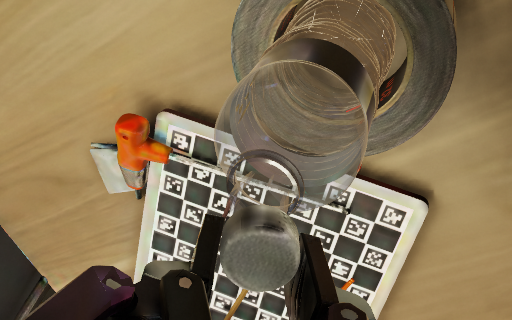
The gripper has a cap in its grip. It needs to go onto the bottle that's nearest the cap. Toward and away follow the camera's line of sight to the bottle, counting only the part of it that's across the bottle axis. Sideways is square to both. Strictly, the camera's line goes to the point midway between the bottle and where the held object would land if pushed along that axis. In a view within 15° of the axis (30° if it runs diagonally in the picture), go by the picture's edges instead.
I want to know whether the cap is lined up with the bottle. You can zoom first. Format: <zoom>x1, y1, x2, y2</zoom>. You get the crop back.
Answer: <zoom>190, 150, 350, 310</zoom>
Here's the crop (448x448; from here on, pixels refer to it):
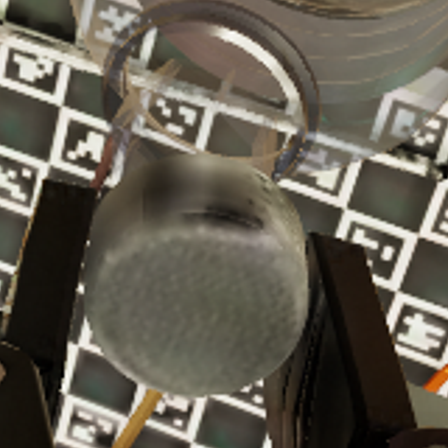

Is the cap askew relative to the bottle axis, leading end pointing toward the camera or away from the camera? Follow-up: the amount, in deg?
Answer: 7° away

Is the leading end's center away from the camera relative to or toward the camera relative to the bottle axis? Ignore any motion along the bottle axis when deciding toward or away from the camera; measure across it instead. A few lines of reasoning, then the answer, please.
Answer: Leading end at [196, 248], bottle at [187, 161]
Gap along the axis ≈ 17.9 mm
Pushed straight on, it lands at [233, 166]
Its miss has a component of 15.4 px toward the camera
Scale that way ≈ 6.31 px/mm
Offset = 15.4 / 6.31 = 2.4 mm
Answer: toward

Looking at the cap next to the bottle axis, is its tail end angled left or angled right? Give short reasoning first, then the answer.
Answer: Leading end at [196, 248]
10 mm back along its center line: [196, 300]
If it were straight, that would be at [172, 300]
The difference has a component of 21.2 px right
At about 8.89 px/mm, that's 21.2 / 8.89 = 2.4 mm
Its tail end leans asin(2.4 / 10) = 14° that way, so its leading end points left
Answer: right

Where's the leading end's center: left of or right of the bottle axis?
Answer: right
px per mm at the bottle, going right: 7.8
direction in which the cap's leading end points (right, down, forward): [0.01, -0.47, 0.88]
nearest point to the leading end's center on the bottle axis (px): [146, 242]
